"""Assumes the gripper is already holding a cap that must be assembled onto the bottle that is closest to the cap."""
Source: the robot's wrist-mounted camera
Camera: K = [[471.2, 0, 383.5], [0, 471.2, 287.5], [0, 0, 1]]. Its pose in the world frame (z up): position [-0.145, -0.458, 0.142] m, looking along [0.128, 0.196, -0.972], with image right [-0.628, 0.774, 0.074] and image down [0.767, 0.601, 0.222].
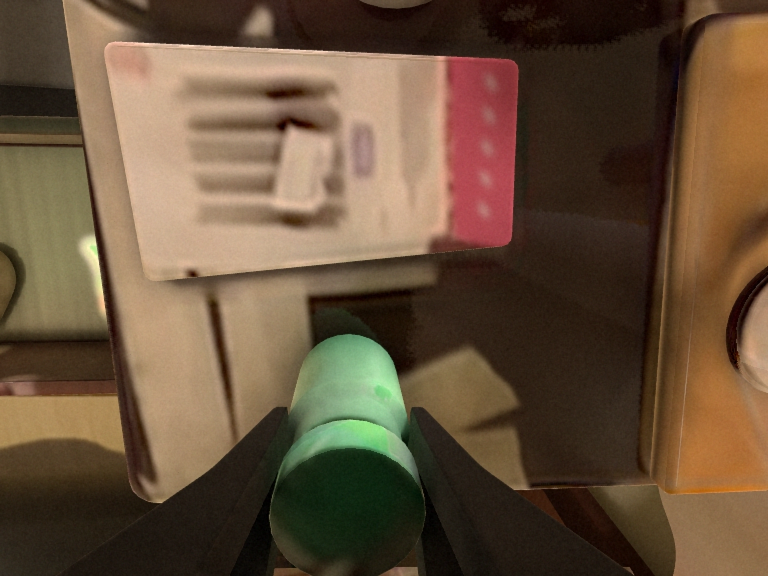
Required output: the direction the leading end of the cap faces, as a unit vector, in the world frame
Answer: [0.00, 0.01, -1.00]

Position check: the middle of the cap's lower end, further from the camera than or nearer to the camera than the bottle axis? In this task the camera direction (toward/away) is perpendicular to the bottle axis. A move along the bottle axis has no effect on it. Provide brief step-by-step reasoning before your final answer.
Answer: Leading end at [348, 482], bottle at [347, 468]
Gap along the axis ≈ 1.9 mm
Pushed straight on, it lands at [348, 476]
Its miss has a component of 8.7 px further from the camera
Scale that way ≈ 4.16 px/mm
Offset = 8.7 / 4.16 = 2.1 mm
Answer: further

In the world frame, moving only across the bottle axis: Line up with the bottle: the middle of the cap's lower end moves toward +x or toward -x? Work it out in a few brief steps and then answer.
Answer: Move to the right ≈ -0.2 mm, along [-0.62, 0.79, 0.00]
Move further from the camera ≈ -2.1 mm, along [0.79, 0.62, 0.00]
x: -0.2 × -0.62 + -2.1 × 0.79 = -1.5 mm
Answer: -x

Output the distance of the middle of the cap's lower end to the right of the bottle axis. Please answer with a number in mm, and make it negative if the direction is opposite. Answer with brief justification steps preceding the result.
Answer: Leading end at [348, 482], bottle at [347, 468]
Gap along the axis ≈ 1.9 mm
Pushed straight on, it lands at [348, 476]
Its miss has a component of 0.7 px to the right
Scale that way ≈ 4.69 px/mm
Offset = 0.7 / 4.69 = 0.1 mm
Answer: +0.1

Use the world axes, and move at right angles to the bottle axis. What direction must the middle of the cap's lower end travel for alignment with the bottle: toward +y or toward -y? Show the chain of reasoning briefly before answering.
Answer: Move to the right ≈ -0.2 mm, along [-0.62, 0.79, 0.00]
Move further from the camera ≈ -2.1 mm, along [0.79, 0.62, 0.00]
y: -0.2 × 0.79 + -2.1 × 0.62 = -1.5 mm
Answer: -y

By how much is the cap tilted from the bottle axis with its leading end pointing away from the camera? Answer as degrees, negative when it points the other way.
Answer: 0

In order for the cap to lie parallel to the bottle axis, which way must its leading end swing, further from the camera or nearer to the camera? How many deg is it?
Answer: 0°
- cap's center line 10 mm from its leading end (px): [348, 515]
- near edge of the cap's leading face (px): [348, 418]
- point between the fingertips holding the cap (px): [349, 426]
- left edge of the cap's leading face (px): [277, 484]
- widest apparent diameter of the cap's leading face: 140 px
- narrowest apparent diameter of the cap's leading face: 123 px
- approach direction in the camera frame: [-0.07, -0.22, 0.97]
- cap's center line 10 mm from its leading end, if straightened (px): [348, 515]
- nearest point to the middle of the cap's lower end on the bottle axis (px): [347, 473]
